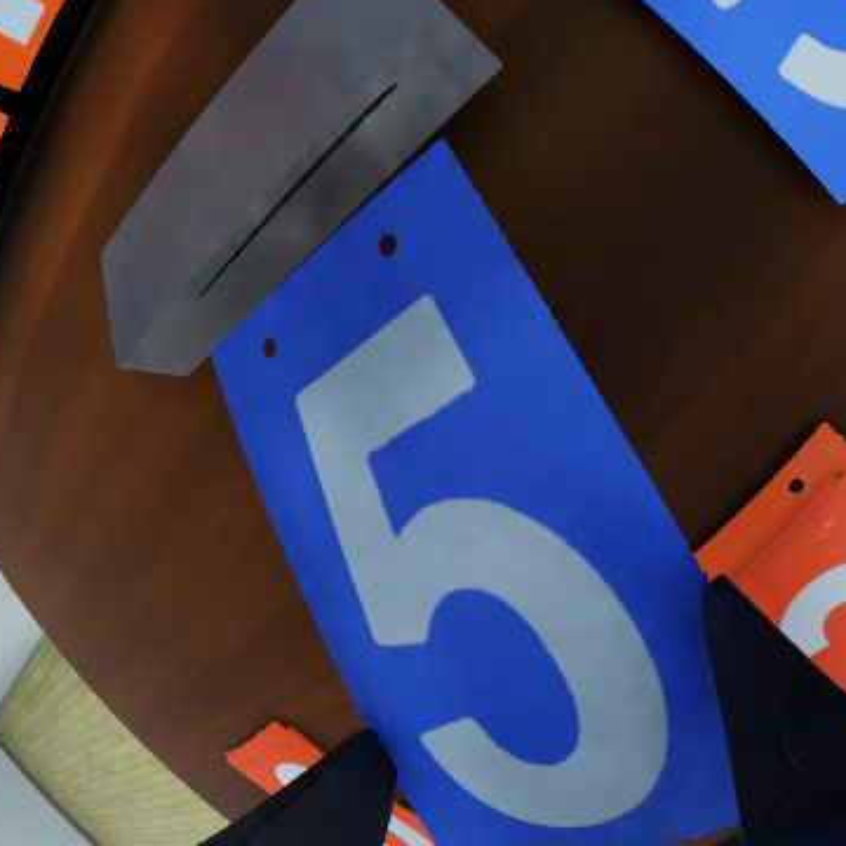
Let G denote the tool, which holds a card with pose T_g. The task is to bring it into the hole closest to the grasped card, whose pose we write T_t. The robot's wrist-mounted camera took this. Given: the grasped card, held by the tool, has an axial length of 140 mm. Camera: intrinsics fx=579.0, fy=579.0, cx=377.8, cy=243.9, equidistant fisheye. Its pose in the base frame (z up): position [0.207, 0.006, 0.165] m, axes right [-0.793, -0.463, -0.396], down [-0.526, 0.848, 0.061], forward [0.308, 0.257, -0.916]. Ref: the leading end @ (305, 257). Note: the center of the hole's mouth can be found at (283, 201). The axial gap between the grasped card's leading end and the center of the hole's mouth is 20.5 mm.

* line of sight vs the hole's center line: 48 degrees
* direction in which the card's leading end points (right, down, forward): [-0.42, -0.76, 0.50]
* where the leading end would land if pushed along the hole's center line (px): (279, 192)

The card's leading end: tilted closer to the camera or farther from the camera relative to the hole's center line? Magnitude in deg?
closer, 4 degrees

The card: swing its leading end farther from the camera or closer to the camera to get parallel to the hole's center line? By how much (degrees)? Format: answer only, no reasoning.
farther, 4 degrees

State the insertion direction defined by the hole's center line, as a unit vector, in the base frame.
[0.86, -0.30, -0.40]

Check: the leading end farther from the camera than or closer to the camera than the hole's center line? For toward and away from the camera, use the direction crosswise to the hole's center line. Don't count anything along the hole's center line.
closer

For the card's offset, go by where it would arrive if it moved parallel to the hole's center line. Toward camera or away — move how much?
3.4 mm away from the camera.

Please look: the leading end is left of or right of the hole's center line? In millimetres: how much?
left, 0.1 mm

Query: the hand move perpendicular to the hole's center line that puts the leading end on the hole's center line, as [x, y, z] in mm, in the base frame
[-0.5, 2.1, -2.7]

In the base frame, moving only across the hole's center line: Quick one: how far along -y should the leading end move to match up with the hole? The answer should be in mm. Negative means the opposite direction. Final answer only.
-2.1

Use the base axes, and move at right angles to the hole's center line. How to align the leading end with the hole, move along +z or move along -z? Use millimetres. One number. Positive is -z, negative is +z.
2.7

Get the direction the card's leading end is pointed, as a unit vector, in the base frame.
[0.88, -0.32, -0.34]
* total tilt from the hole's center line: 4 degrees
